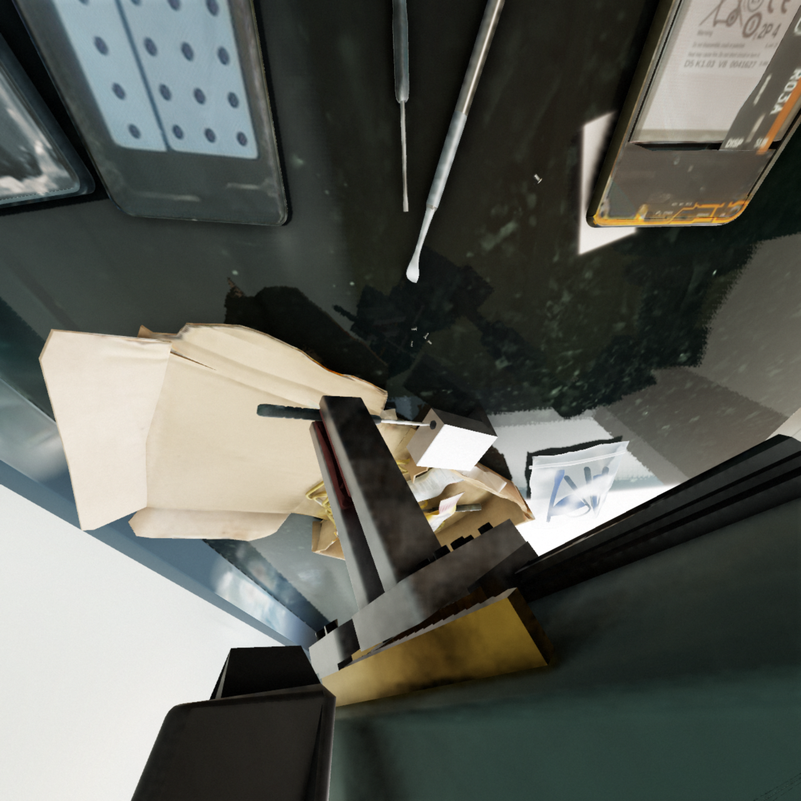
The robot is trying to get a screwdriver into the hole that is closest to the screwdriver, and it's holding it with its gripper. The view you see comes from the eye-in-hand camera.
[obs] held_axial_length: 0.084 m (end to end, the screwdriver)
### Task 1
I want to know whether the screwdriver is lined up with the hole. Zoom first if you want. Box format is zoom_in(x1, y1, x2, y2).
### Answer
zoom_in(360, 370, 460, 470)
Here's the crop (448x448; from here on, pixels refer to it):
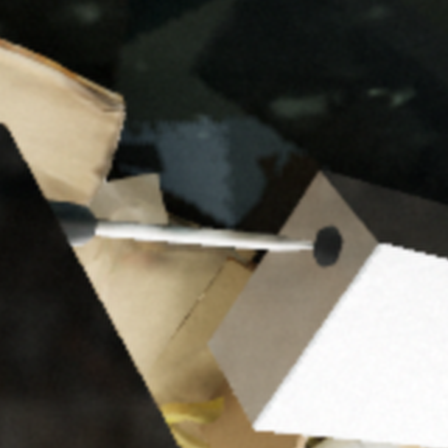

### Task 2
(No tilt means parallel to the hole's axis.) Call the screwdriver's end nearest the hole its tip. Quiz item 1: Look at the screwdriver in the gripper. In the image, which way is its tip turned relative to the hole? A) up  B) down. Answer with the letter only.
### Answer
A

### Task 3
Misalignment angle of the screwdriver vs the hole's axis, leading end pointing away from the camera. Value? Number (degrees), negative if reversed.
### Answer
0

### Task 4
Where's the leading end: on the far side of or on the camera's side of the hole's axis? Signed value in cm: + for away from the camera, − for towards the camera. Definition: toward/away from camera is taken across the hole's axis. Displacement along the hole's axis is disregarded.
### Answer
-0.03
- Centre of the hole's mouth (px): (327, 246)
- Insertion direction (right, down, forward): [0.80, 0.22, 0.55]
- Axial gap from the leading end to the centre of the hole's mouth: 0.31 cm
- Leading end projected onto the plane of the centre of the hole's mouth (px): (328, 249)
